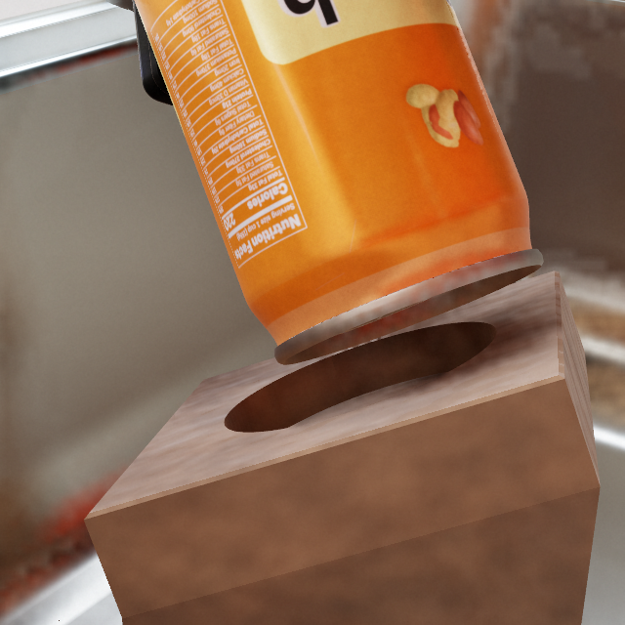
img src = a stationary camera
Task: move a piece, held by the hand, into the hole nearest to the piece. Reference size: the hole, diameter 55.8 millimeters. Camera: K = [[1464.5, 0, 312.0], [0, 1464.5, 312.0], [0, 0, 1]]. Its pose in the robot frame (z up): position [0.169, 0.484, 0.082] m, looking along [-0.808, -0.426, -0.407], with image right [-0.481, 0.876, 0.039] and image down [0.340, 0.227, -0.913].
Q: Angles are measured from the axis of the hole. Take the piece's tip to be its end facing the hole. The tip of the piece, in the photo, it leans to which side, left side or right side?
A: right

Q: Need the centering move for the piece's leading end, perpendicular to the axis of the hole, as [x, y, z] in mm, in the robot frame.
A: [-1.4, -14.7, -7.1]

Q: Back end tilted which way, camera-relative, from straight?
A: Away from the camera.

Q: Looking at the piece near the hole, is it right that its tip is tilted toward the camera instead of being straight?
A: Yes

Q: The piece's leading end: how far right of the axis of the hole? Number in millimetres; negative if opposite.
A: 13.1

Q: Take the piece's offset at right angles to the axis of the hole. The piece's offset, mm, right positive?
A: 13.1 mm

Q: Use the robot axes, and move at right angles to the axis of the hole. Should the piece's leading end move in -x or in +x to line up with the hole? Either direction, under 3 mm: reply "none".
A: none

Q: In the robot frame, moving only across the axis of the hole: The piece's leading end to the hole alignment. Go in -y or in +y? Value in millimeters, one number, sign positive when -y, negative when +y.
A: 14.7

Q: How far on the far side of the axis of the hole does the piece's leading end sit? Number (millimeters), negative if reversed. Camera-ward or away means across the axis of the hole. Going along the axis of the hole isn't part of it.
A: -9.8

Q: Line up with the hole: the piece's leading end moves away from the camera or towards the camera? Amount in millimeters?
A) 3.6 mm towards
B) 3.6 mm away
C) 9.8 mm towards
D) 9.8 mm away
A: D

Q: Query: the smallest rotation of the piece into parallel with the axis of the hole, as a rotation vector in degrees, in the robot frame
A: [-9, 10, 5]

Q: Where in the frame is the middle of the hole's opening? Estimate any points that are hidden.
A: (359, 374)

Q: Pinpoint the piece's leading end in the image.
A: (411, 316)

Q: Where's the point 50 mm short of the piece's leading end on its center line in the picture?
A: (317, 71)

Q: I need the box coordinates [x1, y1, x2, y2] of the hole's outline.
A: [224, 322, 496, 432]

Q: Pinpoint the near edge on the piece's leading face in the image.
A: (410, 304)

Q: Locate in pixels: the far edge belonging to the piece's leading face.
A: (412, 325)

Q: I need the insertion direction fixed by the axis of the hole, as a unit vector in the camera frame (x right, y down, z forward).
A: [0.33, 0.93, 0.16]

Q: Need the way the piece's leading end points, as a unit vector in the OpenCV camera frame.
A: [0.35, 0.93, -0.10]

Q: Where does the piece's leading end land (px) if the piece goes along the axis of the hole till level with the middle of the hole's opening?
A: (427, 362)

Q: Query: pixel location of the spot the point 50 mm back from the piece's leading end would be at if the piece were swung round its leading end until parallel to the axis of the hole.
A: (323, 59)

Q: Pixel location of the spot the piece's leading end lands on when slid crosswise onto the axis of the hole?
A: (343, 329)

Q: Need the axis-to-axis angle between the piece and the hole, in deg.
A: 15°

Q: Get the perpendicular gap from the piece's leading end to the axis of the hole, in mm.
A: 16.3 mm
